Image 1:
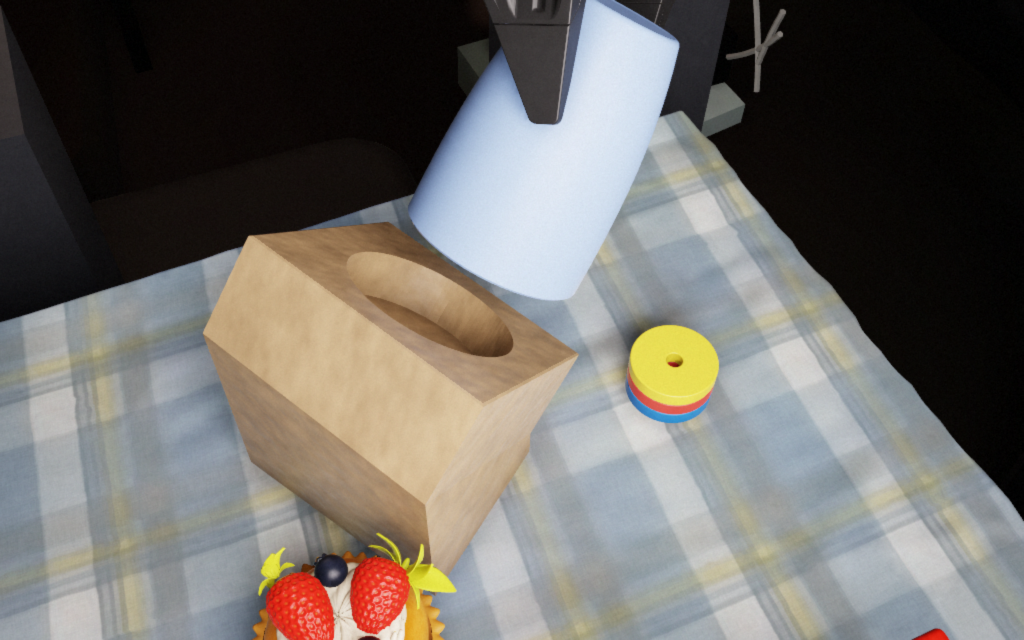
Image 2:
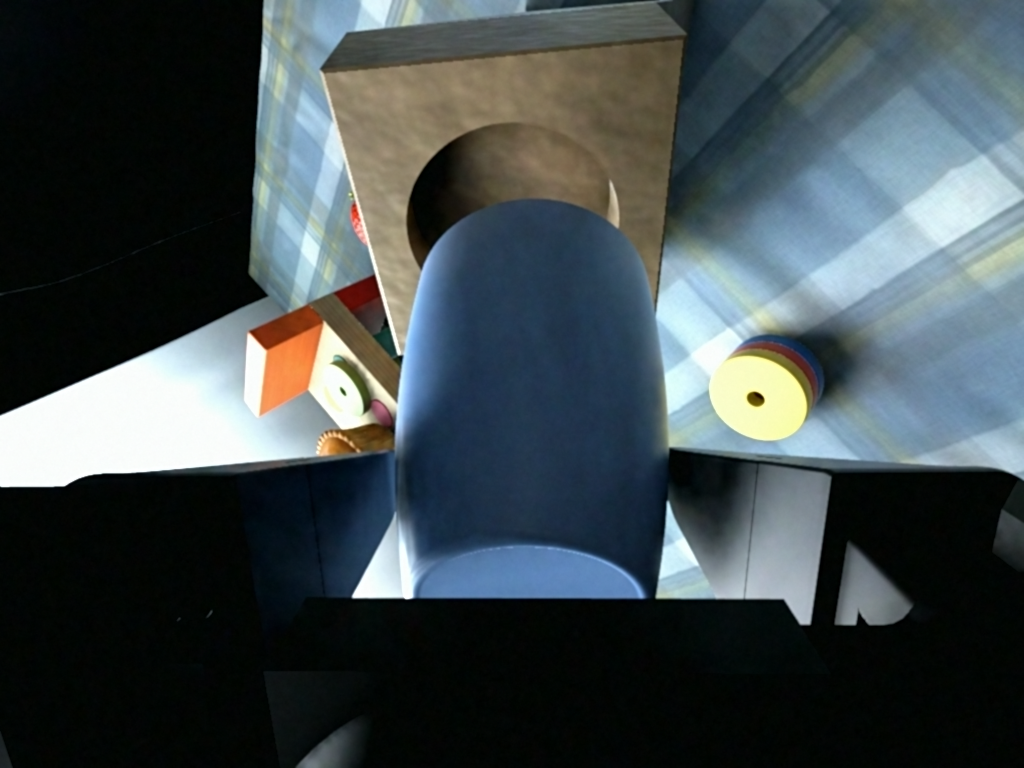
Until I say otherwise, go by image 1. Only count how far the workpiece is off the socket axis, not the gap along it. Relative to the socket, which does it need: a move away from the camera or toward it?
toward
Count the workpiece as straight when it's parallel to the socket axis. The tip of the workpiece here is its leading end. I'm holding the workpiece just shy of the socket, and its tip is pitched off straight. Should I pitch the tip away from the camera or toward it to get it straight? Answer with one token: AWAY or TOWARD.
TOWARD
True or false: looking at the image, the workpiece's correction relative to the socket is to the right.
False
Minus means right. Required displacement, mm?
11.0 mm
